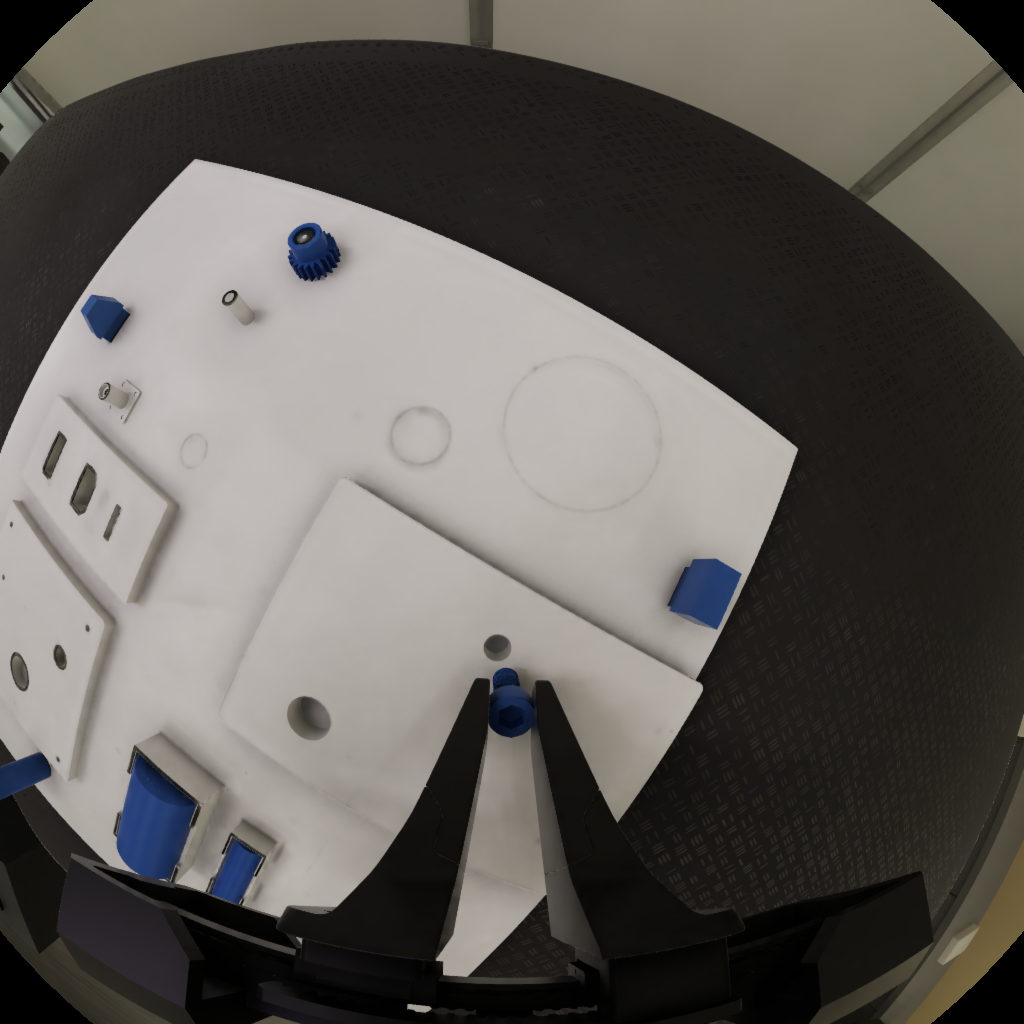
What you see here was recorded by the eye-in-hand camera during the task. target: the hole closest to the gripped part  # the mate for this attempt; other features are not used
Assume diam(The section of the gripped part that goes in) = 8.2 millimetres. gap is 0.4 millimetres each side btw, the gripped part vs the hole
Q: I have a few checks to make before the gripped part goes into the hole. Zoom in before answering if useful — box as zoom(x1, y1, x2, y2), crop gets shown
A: zoom(450, 590, 580, 720)
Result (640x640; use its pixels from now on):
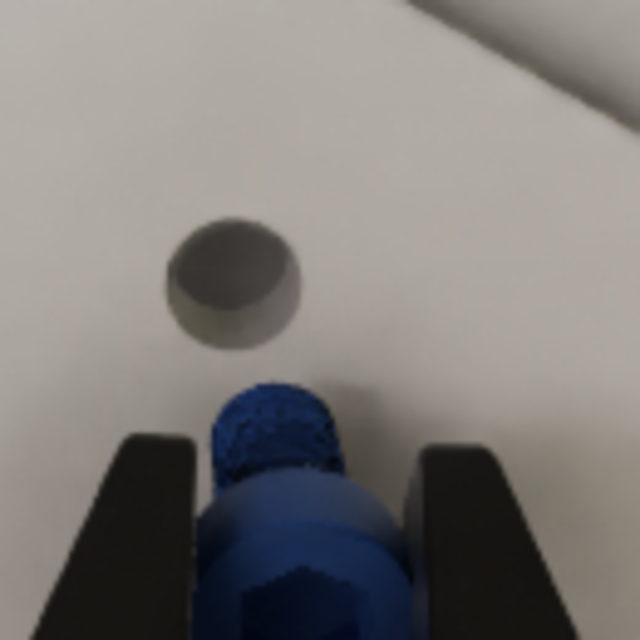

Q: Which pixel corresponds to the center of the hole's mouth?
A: (233, 285)

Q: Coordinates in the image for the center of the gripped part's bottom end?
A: (273, 437)

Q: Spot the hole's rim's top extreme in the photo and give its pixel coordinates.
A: (233, 219)

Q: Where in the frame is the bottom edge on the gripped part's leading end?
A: (273, 494)

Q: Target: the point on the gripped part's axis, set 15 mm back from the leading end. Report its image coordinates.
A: (288, 530)

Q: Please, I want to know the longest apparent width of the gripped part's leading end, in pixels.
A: 127

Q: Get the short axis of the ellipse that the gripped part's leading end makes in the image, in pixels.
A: 114

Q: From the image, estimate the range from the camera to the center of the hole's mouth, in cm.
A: 15.3 cm

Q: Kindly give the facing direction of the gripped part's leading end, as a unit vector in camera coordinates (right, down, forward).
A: [-0.07, -0.02, 1.00]

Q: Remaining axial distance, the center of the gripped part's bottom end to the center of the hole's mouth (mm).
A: Unclear when looking along the axis: probably 0 to 13 mm. A look from the side would help.

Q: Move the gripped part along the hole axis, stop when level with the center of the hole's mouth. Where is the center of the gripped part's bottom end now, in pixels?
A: (268, 415)

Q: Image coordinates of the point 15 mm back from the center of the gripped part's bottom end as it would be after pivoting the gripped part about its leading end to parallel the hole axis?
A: (286, 500)

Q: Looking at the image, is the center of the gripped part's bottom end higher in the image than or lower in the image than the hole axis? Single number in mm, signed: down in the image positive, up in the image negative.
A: 9

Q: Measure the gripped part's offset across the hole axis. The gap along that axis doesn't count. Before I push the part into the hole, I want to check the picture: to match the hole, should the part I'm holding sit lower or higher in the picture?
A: higher

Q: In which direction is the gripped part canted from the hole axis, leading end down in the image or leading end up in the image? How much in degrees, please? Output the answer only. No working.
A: 8° up

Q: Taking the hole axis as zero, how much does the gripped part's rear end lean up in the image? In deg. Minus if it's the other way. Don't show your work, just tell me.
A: -8
